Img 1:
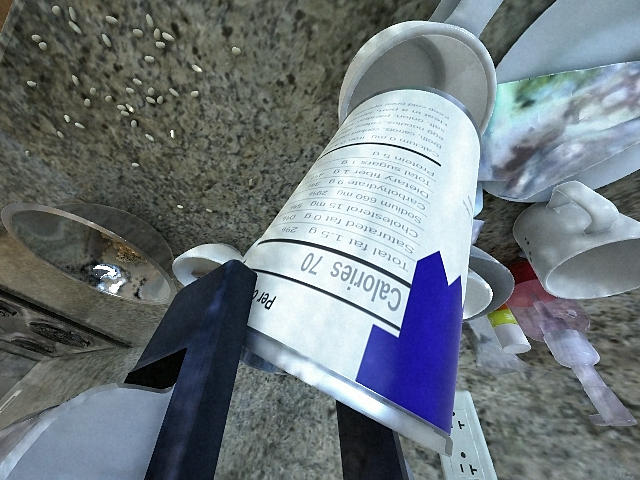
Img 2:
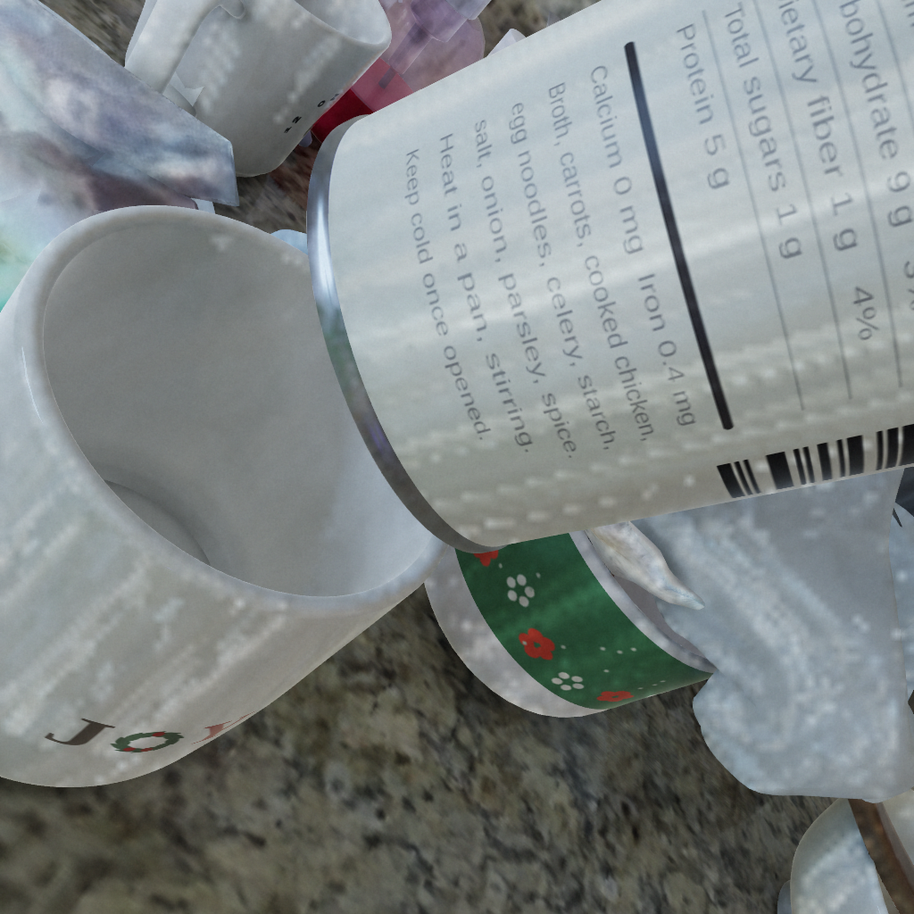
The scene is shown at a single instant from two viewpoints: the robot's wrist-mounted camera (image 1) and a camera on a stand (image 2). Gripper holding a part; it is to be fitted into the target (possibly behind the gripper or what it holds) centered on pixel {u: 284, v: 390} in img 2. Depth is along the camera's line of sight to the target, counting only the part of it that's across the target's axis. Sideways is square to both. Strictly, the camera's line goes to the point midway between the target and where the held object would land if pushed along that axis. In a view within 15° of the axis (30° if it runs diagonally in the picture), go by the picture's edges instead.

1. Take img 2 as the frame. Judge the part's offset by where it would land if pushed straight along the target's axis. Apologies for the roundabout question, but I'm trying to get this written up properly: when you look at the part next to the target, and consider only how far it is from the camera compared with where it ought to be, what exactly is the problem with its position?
It's too far from the camera
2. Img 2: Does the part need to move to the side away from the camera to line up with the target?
No
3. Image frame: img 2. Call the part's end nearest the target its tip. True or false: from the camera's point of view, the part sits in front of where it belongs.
False
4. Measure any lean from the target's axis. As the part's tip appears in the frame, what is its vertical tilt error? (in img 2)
Tip tilted up
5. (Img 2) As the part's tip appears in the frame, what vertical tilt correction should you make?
Tip tilted down
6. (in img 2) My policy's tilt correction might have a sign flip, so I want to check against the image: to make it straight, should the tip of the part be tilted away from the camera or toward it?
The tip should be tilted away from the camera.
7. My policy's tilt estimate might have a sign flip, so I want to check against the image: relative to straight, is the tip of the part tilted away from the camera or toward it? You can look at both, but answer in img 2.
The tip is tilted toward the camera.
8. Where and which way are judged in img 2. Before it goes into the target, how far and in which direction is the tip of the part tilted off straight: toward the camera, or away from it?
4° toward the camera
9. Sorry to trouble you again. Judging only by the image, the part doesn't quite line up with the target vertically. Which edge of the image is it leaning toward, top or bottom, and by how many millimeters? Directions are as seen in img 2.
Bottom, 13.2 mm
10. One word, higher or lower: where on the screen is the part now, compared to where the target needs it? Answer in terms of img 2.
lower
